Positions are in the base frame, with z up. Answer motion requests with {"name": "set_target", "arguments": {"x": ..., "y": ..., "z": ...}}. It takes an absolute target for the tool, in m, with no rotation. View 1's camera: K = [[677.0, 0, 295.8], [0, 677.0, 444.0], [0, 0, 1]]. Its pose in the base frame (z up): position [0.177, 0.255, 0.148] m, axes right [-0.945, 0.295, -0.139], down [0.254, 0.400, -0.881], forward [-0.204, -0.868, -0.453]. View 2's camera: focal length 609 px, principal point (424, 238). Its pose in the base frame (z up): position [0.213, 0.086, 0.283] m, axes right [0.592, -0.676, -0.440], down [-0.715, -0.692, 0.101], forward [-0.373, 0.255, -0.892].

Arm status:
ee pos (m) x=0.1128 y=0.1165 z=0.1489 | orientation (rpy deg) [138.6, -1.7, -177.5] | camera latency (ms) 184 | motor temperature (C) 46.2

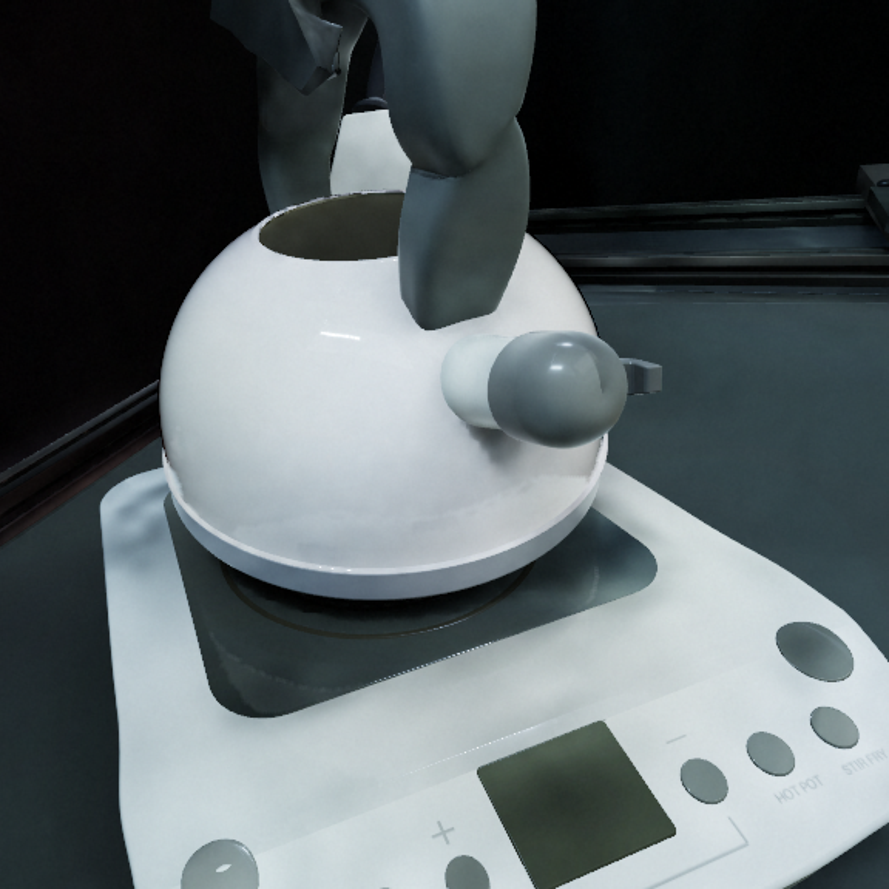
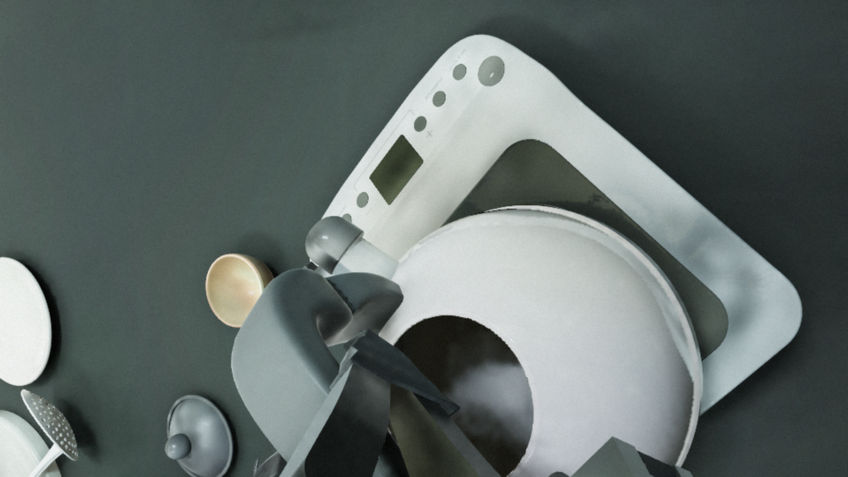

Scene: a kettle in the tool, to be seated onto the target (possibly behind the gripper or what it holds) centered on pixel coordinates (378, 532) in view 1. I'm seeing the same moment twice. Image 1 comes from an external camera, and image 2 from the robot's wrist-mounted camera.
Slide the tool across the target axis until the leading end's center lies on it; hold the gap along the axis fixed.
{"name": "set_target", "arguments": {"x": 0.1221, "y": 0.1364, "z": 0.1489}}

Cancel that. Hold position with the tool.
{"name": "set_target", "arguments": {"x": 0.1128, "y": 0.1165, "z": 0.1489}}
